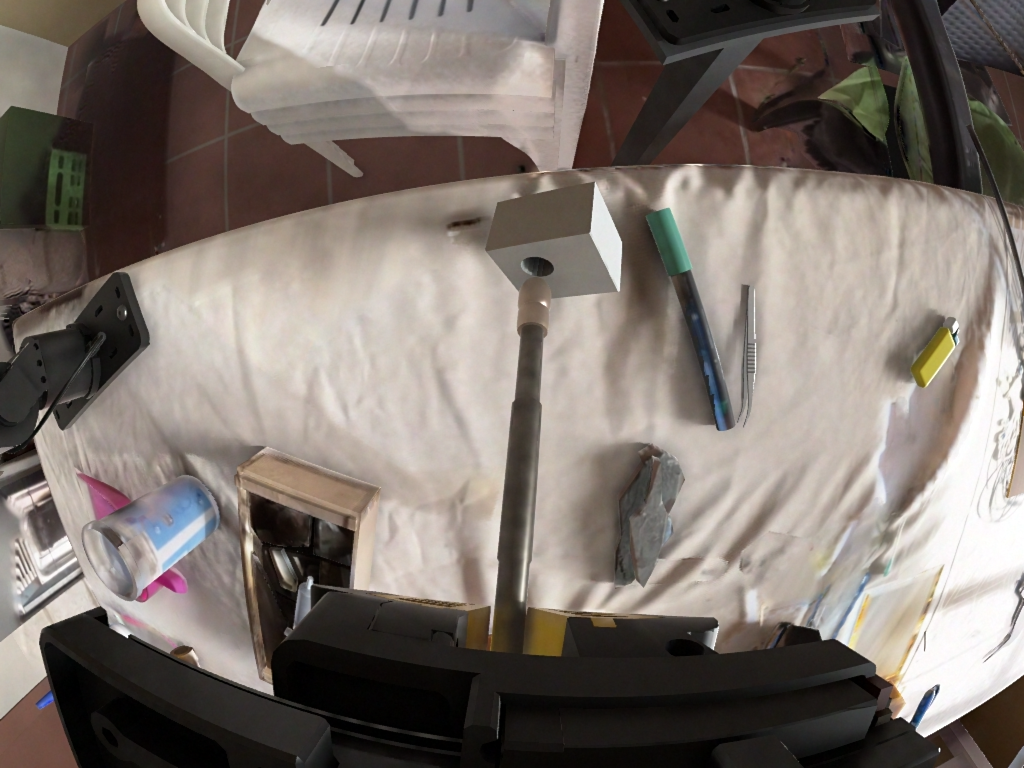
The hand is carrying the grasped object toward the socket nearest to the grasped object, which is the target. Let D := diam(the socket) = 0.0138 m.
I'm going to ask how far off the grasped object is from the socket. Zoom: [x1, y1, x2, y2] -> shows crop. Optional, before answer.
[420, 220, 590, 390]
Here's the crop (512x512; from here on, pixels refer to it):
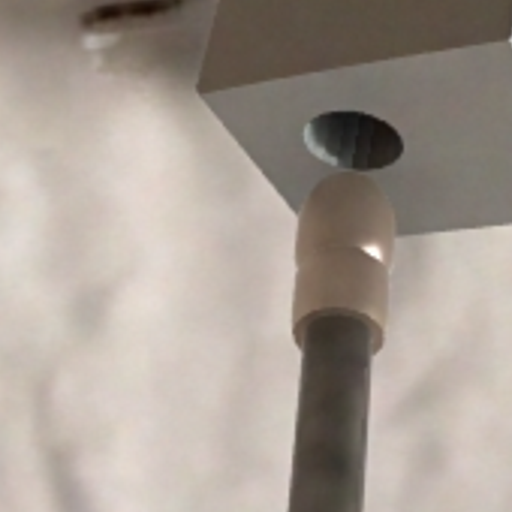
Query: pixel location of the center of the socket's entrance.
(353, 141)
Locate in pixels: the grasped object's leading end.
(348, 192)
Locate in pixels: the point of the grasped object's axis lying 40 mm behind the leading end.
(331, 430)
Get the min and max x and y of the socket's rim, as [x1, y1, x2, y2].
[304, 110, 403, 170]
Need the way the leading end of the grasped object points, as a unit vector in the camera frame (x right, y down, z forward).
[0.08, -0.84, 0.53]
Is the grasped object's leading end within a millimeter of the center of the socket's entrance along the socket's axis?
no
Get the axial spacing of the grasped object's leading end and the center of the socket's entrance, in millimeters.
6.6 mm
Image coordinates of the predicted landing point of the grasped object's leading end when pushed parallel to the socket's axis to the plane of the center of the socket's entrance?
(355, 154)
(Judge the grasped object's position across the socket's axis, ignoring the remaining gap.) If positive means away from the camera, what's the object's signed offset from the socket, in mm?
+2.9 mm
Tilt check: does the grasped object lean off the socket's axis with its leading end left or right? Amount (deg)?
left, 4 degrees
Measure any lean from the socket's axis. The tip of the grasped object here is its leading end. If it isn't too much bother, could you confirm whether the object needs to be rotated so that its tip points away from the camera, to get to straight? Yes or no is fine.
No
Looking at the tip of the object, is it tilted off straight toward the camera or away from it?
Away
